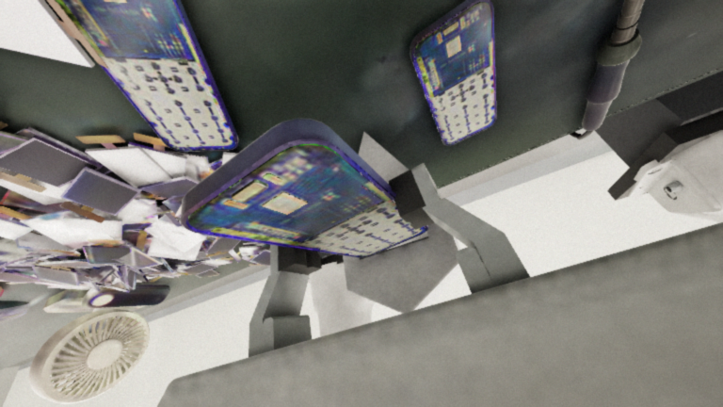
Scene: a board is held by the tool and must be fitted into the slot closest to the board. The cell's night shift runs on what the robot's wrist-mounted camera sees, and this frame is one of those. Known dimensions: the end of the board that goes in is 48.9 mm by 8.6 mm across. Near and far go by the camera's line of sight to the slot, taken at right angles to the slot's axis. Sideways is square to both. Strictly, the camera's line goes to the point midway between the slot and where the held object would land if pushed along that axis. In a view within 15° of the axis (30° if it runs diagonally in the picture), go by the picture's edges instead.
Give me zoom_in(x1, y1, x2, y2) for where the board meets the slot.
zoom_in(160, 0, 550, 390)
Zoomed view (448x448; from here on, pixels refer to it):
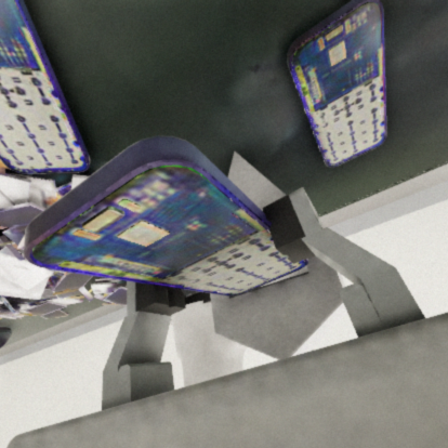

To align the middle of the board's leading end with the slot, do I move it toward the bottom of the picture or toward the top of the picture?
Down

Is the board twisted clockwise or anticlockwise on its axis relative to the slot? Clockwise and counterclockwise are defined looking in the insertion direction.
Anticlockwise

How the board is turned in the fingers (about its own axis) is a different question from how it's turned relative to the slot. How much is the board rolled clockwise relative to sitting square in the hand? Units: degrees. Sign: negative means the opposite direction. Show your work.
Across its leading end, its midline runs from (267, 269) to (272, 281)
Square in the fingers, that would run from (267, 269) to (271, 281)
So it's rolled about 1° anticlockwise
=> -1

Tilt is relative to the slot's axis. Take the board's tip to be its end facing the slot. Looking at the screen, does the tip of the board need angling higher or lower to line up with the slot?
Lower

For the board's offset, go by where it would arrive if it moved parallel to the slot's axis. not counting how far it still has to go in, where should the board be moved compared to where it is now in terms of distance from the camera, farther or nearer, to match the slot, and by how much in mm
farther, 2.5 mm

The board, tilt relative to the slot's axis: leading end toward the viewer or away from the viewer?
Away

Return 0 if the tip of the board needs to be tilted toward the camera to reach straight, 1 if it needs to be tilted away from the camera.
0

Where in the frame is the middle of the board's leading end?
(269, 275)

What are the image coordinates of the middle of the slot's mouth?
(264, 278)

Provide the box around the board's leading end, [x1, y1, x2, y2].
[240, 257, 302, 293]

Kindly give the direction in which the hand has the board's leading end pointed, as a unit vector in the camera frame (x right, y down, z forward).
[0.46, 0.28, 0.84]

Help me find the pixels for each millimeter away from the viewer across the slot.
1.6

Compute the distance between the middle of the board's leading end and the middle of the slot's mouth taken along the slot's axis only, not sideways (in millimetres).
1.8

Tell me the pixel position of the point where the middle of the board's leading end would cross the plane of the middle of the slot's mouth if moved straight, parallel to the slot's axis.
(270, 276)

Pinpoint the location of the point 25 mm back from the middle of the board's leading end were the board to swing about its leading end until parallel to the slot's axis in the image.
(251, 264)
